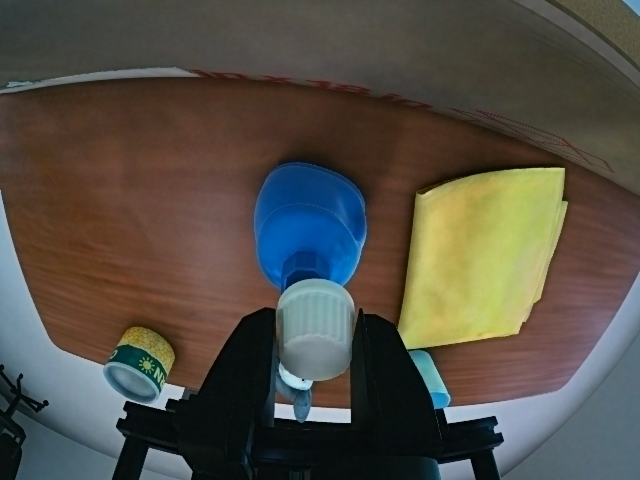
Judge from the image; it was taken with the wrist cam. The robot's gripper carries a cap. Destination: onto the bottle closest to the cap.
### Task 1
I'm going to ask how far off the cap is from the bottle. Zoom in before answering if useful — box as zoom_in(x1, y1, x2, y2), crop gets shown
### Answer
zoom_in(220, 200, 410, 390)
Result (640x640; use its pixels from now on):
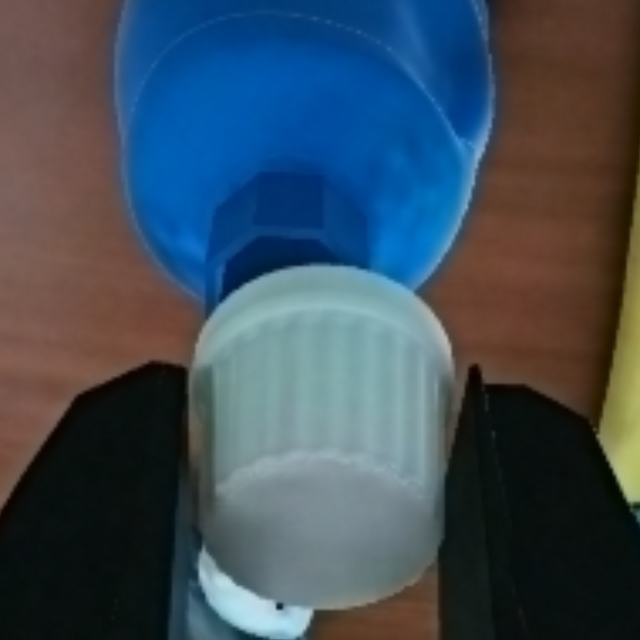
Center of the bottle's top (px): [286, 296]
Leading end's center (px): [323, 365]
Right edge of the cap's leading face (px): [450, 369]
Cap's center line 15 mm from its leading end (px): [322, 470]
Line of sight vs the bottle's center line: 36°
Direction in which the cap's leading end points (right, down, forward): [0.00, -0.45, 0.89]
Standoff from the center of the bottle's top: 0.0183 m
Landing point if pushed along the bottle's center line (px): [324, 265]
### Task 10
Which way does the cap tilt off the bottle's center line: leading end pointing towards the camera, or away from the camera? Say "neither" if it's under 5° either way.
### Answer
neither
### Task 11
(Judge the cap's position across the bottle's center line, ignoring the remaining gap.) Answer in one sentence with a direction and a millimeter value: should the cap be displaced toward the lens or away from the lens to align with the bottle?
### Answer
It should be displaced 4.7 mm away from the lens.
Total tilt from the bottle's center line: 0°
